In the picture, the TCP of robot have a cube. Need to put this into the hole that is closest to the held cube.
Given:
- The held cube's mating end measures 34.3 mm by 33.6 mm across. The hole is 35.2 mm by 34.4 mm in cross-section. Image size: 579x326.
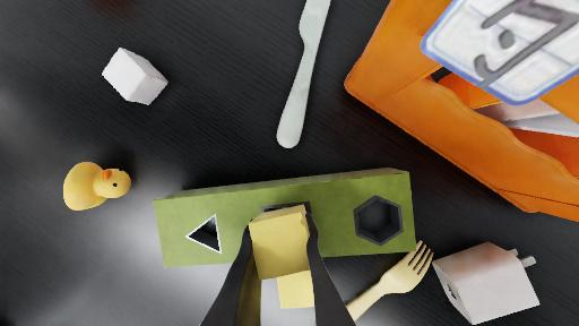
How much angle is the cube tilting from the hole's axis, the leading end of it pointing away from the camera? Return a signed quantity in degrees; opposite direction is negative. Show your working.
If it were straight, the cube would be seen about 24° from end-on
It's seen about 16° from end-on
Its rear end leans 24 - 16 = 8° nearer to the camera, so its leading end points further from the camera
Answer: 8
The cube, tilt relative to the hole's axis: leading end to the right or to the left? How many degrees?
2 degrees right
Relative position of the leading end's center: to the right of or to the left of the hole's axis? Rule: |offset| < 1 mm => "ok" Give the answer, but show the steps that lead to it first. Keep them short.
Leading end at (288, 230), hole at (288, 228)
Gap along the axis ≈ 4.1 mm
Pushed straight in, it lands at (288, 227)
Its miss has a component of 0.1 px to the right
Scale that way ≈ 1.28 px/mm
Offset = 0.1 / 1.28 = 0.1 mm
Answer: ok
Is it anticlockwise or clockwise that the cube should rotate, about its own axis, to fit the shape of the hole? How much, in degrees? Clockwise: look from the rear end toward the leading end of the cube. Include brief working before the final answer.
Across its leading end, its midline runs from (266, 234) to (310, 225)
Matched to the hole, that would run from (266, 232) to (310, 228)
So it's rolled about 6° anticlockwise
Answer: 6 degrees clockwise
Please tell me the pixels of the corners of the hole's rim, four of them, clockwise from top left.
(263, 208), (308, 204), (313, 247), (269, 250)
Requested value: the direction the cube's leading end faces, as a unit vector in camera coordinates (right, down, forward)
[0.10, 0.08, 0.99]
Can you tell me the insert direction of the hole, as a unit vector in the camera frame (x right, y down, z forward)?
[0.10, -0.07, 0.99]
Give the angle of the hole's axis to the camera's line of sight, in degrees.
24
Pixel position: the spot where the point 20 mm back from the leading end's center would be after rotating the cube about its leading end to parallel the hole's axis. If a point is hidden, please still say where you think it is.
(284, 243)
